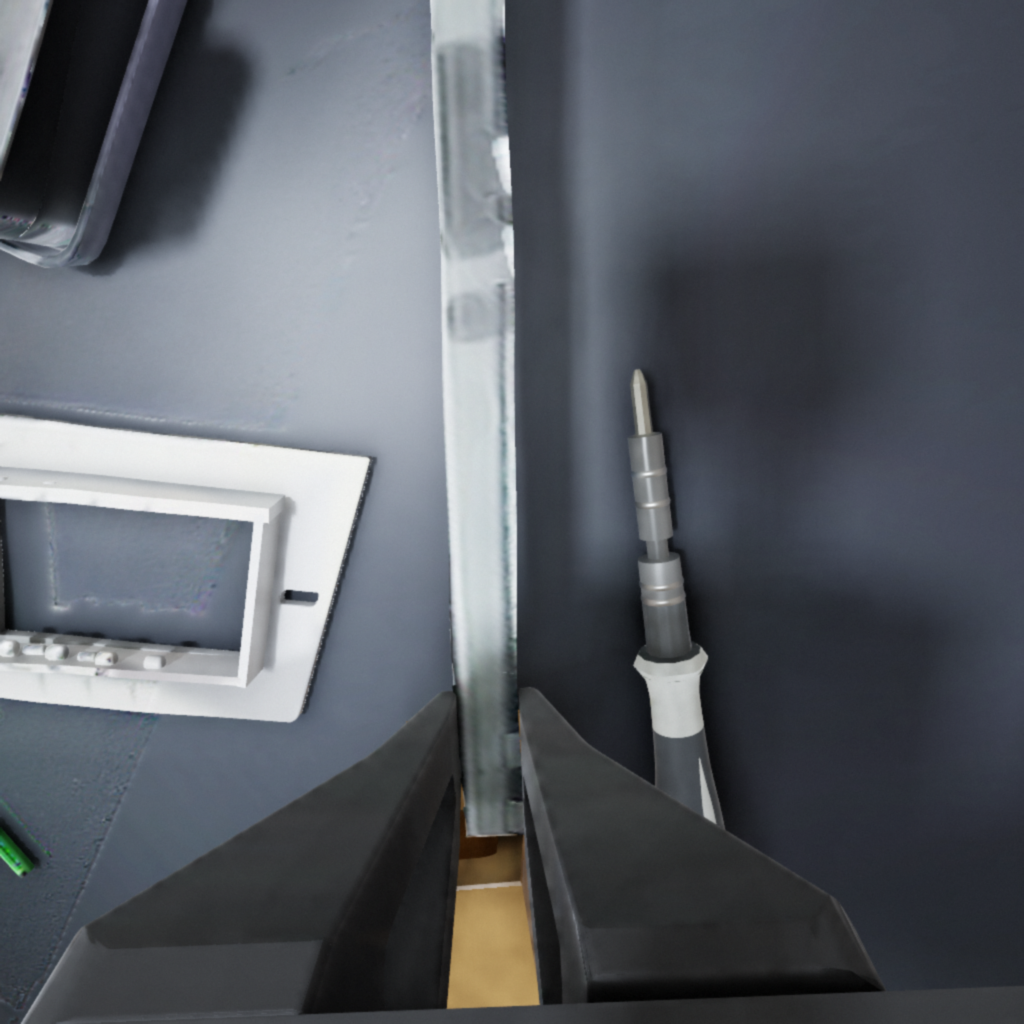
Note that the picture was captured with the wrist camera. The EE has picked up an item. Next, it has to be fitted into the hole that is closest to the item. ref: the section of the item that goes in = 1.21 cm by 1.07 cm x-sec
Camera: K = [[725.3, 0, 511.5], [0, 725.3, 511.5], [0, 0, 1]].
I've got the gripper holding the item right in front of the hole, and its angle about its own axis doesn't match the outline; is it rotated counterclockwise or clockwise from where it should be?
It's rotated 6° counterclockwise from where it should be.
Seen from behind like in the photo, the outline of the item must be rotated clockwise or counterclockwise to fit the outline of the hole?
clockwise
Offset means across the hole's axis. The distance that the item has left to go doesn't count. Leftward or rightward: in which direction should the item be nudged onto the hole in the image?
Leftward
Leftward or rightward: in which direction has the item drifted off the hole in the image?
Rightward
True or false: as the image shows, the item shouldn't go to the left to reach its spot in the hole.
False
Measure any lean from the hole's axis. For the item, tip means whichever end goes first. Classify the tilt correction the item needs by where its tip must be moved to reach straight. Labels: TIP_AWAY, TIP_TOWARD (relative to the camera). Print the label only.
TIP_AWAY
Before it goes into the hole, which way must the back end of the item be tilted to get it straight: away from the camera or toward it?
The back end must be tilted 3° toward the camera.
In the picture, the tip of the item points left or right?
left
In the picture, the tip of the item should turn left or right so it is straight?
right
